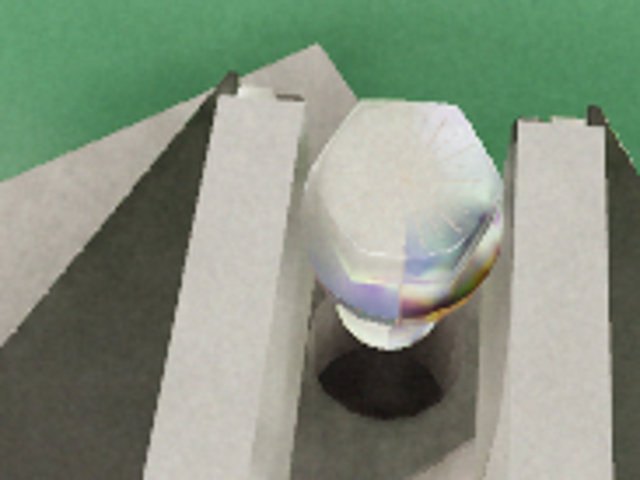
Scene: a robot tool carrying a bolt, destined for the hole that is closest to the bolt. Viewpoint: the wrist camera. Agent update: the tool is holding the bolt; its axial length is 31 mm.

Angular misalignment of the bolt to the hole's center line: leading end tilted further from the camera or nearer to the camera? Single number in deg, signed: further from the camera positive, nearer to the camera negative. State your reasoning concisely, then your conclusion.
Leading end at (389, 298)
30 mm back along its center line: (405, 181)
If it were straight, that would be at (414, 114)
The difference has a component of 64.5 px nearer to the camera
At about 12.08 px/mm, that's 64.5 / 12.08 = 5.3 mm
Its back end leans asin(5.3 / 30) = 10° that way, so its leading end points further from the camera
Final answer: 10
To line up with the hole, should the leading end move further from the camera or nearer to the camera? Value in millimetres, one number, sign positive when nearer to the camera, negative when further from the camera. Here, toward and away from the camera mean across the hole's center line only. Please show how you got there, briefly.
Leading end at (389, 298), hole at (386, 343)
Gap along the axis ≈ 10.5 mm
Pushed straight in, it lands at (382, 345)
Its miss has a component of 2.4 px nearer to the camera
Scale that way ≈ 9.46 px/mm
Offset = 2.4 / 9.46 = 0.3 mm
Final answer: -0.3
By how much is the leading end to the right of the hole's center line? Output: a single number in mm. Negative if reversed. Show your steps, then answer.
Leading end at (389, 298), hole at (386, 343)
Gap along the axis ≈ 10.5 mm
Pushed straight in, it lands at (382, 345)
Its miss has a component of 3.7 px to the left
Scale that way ≈ 10.17 px/mm
Offset = 3.7 / 10.17 = 0.4 mm
Final answer: -0.4
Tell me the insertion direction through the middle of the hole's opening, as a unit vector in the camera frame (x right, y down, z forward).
[-0.05, 0.55, 0.83]
